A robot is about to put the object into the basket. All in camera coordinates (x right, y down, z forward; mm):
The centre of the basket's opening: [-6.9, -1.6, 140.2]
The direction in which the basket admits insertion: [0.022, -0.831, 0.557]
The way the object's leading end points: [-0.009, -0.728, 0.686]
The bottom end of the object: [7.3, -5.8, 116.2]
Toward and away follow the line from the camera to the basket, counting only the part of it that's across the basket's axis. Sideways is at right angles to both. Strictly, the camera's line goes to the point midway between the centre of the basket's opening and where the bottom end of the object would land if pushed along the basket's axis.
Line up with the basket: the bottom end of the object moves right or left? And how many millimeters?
14 mm left
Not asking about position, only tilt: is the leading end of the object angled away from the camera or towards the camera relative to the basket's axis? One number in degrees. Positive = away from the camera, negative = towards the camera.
10
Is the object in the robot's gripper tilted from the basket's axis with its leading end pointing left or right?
Left
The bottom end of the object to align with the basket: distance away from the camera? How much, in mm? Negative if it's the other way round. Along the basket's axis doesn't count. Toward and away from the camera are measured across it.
23
